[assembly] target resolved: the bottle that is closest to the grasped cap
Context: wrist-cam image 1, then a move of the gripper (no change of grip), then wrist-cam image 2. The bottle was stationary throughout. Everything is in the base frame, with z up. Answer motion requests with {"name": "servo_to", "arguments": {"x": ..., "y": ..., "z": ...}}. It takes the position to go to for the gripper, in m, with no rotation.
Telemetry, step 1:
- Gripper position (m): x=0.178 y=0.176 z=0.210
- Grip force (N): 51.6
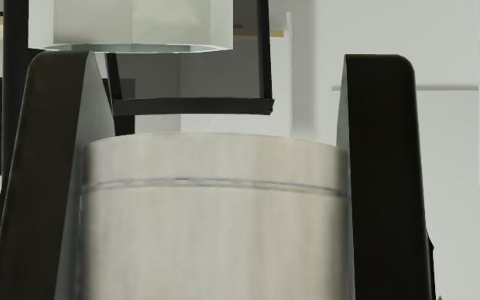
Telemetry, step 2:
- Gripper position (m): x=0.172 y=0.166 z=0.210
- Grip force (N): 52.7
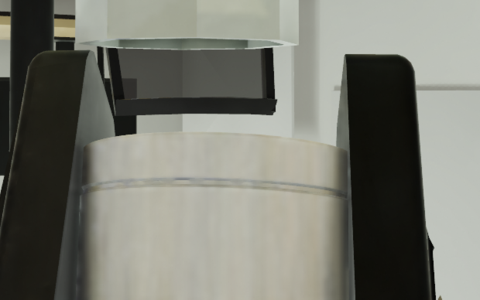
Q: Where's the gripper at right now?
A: x=0.172 y=0.166 z=0.210

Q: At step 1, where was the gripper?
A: x=0.178 y=0.176 z=0.210
